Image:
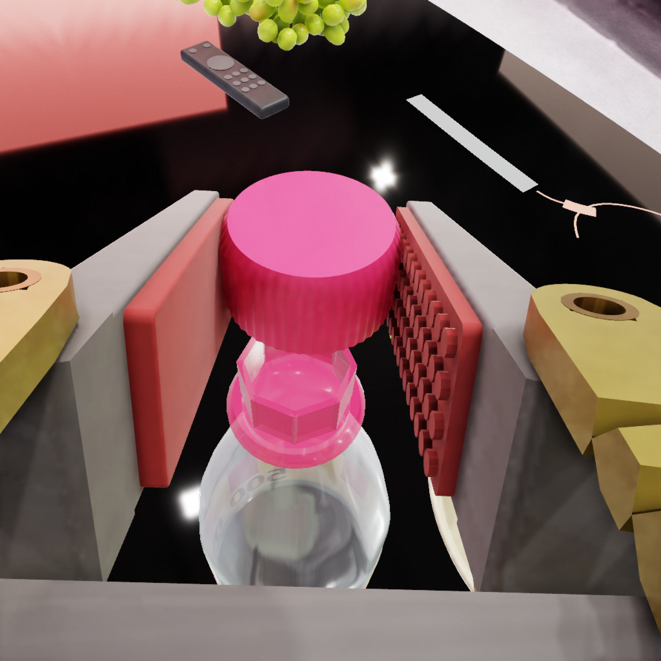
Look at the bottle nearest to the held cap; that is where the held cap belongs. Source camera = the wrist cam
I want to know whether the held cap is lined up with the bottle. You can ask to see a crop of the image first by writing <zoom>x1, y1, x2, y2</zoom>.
<zoom>110, 170, 430, 490</zoom>
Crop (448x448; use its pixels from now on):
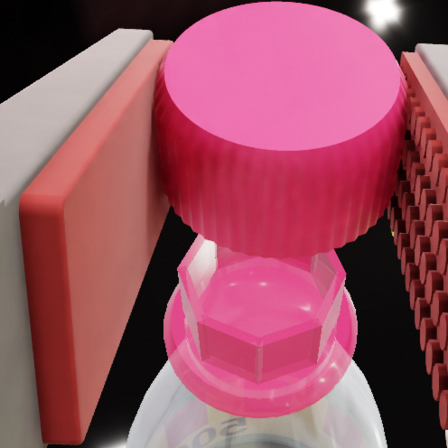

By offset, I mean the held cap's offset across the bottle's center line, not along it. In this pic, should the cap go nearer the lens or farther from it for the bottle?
Nearer

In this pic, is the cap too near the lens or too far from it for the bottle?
Too far

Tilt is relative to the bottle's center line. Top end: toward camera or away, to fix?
toward

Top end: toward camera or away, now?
away
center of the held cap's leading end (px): (279, 167)
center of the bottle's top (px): (262, 271)
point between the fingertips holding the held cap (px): (281, 126)
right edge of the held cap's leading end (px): (395, 171)
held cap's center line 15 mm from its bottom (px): (282, 75)
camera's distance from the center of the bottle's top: 12.0 cm
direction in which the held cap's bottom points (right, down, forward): [-0.06, 0.66, 0.75]
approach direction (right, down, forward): [-0.06, 0.59, 0.81]
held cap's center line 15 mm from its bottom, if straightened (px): (282, 83)
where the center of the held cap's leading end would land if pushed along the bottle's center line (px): (275, 257)
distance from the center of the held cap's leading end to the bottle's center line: 3 mm
